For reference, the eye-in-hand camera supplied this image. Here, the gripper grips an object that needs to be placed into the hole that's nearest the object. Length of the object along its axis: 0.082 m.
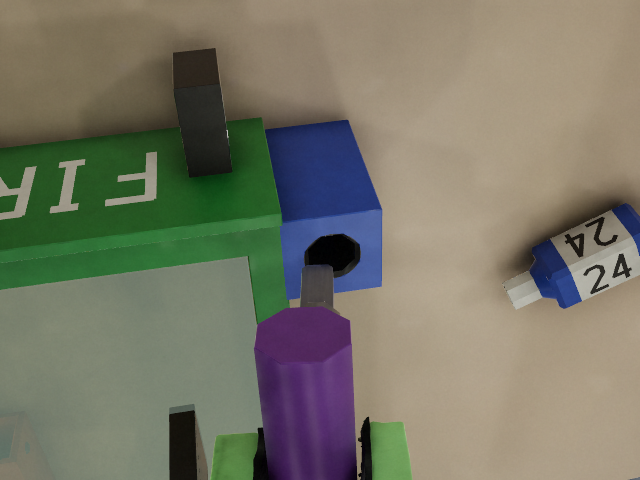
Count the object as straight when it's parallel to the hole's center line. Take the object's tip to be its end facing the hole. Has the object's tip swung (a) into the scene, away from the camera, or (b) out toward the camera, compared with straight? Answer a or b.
a
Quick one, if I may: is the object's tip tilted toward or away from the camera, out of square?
Away
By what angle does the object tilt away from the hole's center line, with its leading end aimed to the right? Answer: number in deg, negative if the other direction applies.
7
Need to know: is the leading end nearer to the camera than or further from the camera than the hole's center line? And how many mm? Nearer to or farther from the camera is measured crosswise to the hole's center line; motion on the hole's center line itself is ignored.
nearer, 3 mm
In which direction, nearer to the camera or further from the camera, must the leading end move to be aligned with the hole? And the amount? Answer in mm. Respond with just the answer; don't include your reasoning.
further, 3 mm
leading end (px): (318, 274)
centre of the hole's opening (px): (332, 256)
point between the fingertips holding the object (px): (316, 460)
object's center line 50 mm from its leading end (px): (316, 400)
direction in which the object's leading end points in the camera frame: [0.00, -0.48, 0.88]
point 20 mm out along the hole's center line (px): (345, 306)
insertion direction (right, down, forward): [-0.16, -0.61, 0.77]
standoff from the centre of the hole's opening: 9 mm
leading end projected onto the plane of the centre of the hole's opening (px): (312, 251)
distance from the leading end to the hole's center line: 6 mm
